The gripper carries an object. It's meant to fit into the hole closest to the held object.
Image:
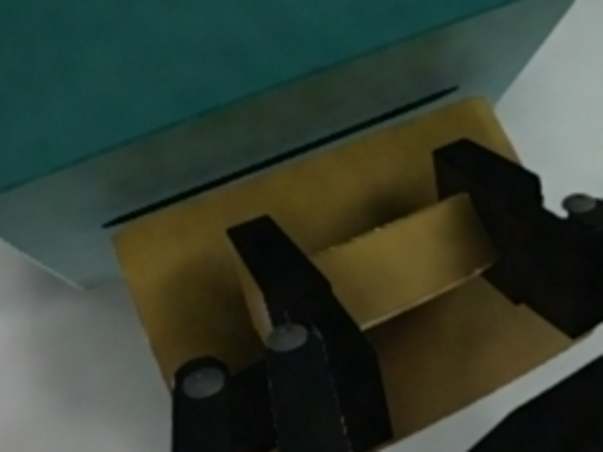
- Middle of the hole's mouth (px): (288, 155)
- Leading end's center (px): (309, 160)
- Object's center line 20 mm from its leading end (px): (359, 267)
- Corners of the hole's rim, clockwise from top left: (99, 224), (461, 82), (455, 92), (104, 230)
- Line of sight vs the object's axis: 74 degrees
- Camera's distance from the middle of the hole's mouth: 12.3 cm
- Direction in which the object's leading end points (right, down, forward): [-0.40, -0.85, 0.34]
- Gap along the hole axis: 4 mm
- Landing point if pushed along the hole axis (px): (299, 137)

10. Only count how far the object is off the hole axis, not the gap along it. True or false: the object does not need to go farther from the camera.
False

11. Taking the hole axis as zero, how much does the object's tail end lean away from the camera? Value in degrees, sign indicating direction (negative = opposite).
-1

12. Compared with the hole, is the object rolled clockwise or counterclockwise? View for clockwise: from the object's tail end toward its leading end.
Clockwise

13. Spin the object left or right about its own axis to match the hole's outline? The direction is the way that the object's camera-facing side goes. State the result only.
Left
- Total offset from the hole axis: 8 mm
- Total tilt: 1 degree
